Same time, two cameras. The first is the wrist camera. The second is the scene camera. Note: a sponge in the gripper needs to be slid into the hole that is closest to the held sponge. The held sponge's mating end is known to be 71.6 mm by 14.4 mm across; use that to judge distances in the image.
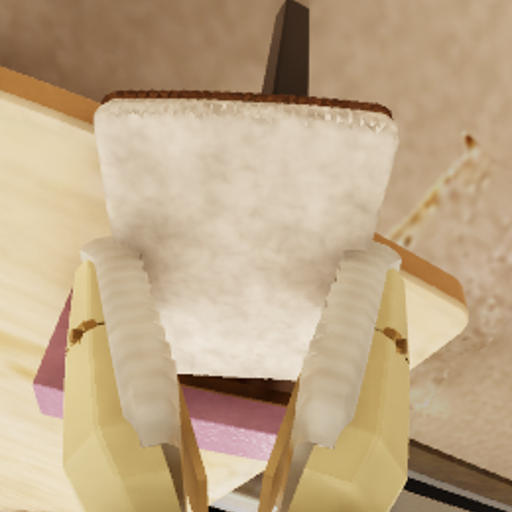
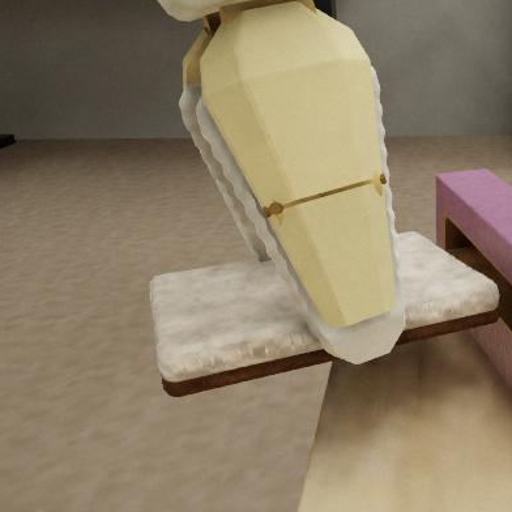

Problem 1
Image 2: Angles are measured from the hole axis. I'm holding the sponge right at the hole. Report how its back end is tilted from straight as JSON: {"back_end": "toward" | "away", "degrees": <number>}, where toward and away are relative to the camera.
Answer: {"back_end": "toward", "degrees": 6.8}

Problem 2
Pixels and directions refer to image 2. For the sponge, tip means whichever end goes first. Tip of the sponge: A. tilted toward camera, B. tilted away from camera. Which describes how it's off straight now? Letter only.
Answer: B

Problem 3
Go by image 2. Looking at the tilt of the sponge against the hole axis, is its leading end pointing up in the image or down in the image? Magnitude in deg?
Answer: Up, 3.0 deg

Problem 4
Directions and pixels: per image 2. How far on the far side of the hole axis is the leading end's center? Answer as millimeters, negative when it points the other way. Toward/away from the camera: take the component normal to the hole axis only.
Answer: 0

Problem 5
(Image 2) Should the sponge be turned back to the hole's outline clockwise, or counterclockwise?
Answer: clockwise

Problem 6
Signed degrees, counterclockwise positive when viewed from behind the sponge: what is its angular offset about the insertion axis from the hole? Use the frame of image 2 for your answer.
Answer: +5.7

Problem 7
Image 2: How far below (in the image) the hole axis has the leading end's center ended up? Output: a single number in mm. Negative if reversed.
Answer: 0
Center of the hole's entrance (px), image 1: [231, 375]
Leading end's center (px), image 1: [234, 364]
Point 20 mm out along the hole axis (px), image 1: [240, 345]
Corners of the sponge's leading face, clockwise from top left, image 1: [145, 346], [325, 354], [327, 383], [140, 375]
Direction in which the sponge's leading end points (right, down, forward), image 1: [-0.01, 0.60, 0.80]
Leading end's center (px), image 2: [456, 270]
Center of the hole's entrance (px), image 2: [476, 268]
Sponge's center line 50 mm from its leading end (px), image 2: [325, 296]
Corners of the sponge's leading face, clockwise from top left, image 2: [418, 231], [503, 282], [503, 319], [420, 261]
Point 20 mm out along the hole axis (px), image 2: [425, 275]
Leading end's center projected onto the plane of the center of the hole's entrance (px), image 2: [476, 267]
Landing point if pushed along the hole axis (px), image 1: [231, 376]
